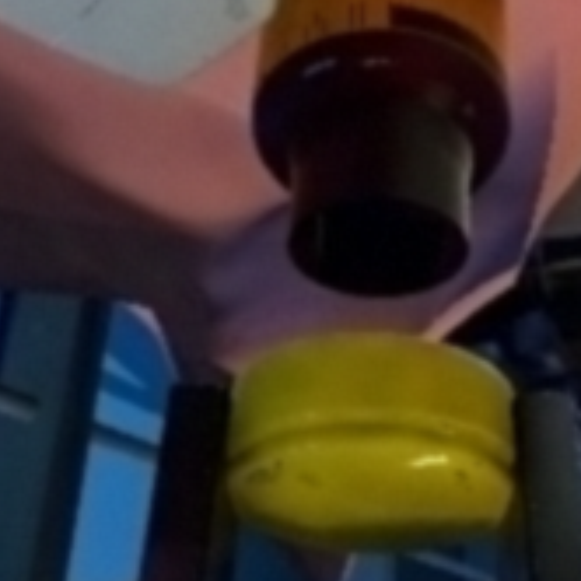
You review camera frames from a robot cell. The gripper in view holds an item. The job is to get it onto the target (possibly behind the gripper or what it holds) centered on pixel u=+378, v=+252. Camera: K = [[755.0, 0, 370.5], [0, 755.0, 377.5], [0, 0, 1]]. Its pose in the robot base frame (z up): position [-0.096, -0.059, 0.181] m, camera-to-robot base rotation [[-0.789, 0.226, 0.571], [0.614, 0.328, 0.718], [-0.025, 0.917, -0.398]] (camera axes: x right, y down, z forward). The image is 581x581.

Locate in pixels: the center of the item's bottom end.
[373, 411]
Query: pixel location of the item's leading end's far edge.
[371, 468]
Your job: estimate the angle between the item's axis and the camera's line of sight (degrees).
62 deg
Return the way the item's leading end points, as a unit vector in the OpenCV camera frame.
[0.03, -0.86, 0.51]
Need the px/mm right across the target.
5.7
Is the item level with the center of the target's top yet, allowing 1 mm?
No
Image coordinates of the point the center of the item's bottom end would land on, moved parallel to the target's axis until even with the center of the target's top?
[378, 212]
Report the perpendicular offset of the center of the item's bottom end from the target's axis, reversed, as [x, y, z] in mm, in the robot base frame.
[7.2, 9.4, 0.0]
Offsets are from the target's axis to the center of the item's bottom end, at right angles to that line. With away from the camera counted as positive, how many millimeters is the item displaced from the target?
-12 mm
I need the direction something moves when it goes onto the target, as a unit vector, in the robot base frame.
[0.00, 0.00, -1.00]
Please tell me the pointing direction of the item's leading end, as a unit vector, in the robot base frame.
[0.07, 0.10, -0.99]
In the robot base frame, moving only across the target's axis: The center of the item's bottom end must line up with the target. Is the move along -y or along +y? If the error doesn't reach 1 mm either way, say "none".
+y
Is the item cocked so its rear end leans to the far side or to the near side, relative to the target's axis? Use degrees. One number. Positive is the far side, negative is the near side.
-7
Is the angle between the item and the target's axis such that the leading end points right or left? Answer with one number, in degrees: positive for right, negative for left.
0
